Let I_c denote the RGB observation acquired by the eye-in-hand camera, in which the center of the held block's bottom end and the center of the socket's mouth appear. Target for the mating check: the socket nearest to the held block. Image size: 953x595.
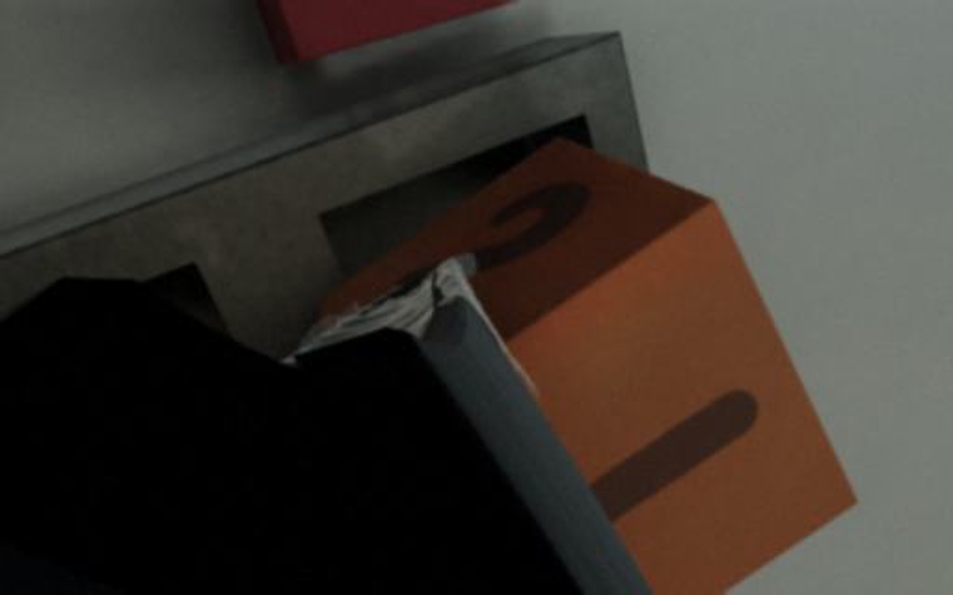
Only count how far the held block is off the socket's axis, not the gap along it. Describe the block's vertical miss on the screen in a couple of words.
Too far down

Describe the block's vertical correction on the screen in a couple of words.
Move it up

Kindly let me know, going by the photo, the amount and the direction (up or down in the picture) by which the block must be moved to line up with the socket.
Up, 5 mm

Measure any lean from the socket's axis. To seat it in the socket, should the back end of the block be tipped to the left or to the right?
right

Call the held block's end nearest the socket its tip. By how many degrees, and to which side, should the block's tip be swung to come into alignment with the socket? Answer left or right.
5 degrees, left

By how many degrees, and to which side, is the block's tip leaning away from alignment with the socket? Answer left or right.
5 degrees, right

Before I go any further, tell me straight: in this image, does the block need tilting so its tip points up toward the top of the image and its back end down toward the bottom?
No

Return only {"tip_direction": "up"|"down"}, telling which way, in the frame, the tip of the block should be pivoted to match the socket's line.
{"tip_direction": "down"}

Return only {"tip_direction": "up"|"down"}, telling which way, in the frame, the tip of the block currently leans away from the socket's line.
{"tip_direction": "up"}

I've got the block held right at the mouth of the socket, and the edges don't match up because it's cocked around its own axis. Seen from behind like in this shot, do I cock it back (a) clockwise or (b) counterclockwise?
a

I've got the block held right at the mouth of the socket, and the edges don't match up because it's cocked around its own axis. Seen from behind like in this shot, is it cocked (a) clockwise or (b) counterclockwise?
b

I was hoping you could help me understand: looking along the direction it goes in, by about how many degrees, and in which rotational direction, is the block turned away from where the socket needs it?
15° counterclockwise
